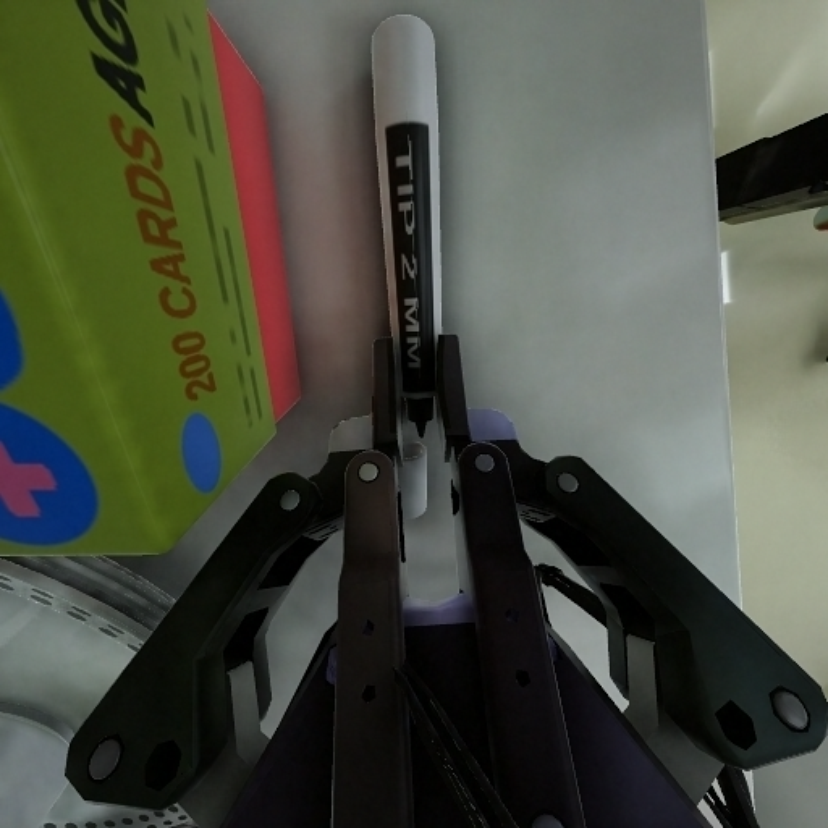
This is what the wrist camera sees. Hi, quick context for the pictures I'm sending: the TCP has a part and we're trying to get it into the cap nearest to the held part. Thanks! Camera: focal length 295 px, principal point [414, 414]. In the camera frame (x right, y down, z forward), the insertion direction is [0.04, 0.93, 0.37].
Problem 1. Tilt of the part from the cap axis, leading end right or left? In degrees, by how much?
Right, 0.8°
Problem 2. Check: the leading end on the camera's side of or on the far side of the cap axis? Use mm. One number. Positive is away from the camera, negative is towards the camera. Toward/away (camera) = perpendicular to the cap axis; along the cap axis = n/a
+1.8
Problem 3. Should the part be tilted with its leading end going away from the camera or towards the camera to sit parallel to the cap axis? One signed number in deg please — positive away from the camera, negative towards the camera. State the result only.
0.0
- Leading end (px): [421, 436]
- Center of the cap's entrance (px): [405, 449]
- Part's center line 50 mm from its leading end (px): [414, 298]
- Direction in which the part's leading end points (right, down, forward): [0.05, 0.93, 0.37]
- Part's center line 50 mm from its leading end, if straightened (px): [416, 297]
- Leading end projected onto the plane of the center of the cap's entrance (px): [421, 446]
